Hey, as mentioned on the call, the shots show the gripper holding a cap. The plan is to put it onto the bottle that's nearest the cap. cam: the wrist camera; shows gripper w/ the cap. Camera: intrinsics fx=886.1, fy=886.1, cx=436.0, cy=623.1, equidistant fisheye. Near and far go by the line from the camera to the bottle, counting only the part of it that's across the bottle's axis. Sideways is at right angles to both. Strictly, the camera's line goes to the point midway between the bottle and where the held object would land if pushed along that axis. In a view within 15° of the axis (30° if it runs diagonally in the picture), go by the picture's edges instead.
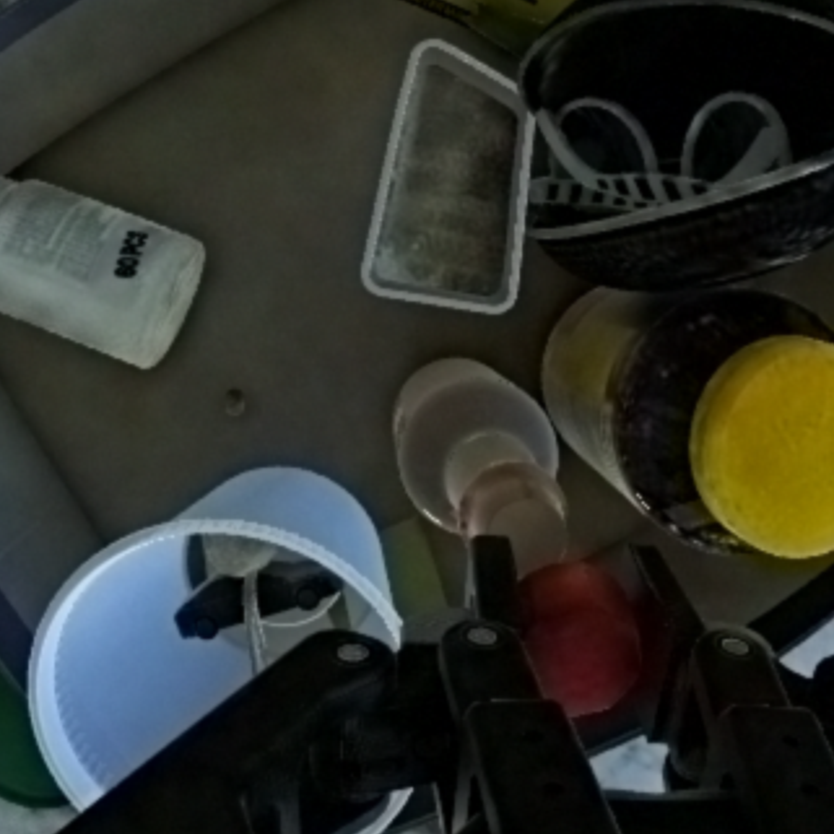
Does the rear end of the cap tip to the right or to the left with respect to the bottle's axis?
left

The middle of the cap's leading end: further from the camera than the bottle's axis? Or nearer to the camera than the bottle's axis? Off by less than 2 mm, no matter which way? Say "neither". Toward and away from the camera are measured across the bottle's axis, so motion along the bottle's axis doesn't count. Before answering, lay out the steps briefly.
Leading end at x=564, y=617, bottle at x=526, y=539
Gap along the axis ≈ 29.8 mm
Pushed straight on, it lands at x=537, y=566
Its miss has a component of 29.3 px further from the camera
Scale that way ≈ 4.35 px/mm
Offset = 29.3 / 4.35 = 6.7 mm
Answer: further

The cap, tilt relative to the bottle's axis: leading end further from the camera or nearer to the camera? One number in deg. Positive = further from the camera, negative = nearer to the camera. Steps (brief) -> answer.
If it were straight, the cap would be seen about 25° from end-on
It's seen about 36° from end-on
Its rear end leans 36 - 25 = 11° further from the camera, so its leading end points nearer to the camera
Answer: -11
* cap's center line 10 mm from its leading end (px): x=572, y=650
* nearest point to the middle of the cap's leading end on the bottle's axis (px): x=552, y=585
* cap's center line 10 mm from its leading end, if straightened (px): x=576, y=638
